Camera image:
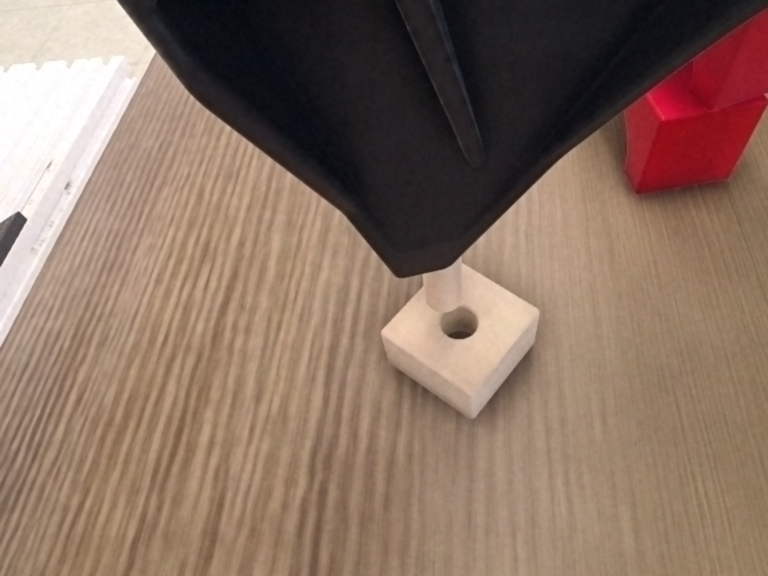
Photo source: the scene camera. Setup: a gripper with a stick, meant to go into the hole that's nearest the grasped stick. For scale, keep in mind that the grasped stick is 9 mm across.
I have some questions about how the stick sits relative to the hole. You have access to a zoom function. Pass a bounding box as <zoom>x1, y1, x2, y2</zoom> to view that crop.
<zoom>380, 250, 510, 380</zoom>
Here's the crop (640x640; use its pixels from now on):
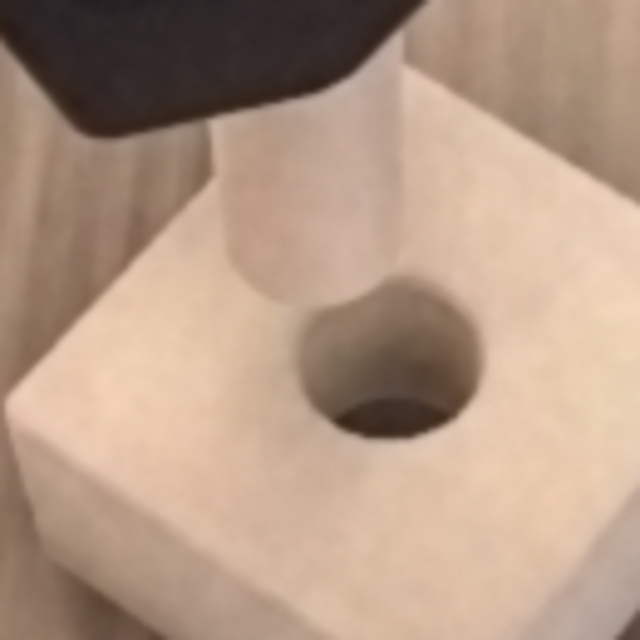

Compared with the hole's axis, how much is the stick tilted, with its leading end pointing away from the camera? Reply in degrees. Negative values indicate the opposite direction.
-1

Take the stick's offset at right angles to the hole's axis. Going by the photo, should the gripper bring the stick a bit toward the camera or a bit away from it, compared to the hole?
A bit toward the camera, 2.6 mm.

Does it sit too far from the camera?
Yes.
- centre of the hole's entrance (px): [389, 352]
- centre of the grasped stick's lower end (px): [314, 234]
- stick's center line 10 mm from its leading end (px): [305, 116]
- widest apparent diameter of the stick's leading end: 182 px
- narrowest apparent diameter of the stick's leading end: 151 px
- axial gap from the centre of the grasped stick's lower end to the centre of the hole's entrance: 7.5 mm
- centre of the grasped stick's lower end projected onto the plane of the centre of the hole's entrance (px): [321, 313]
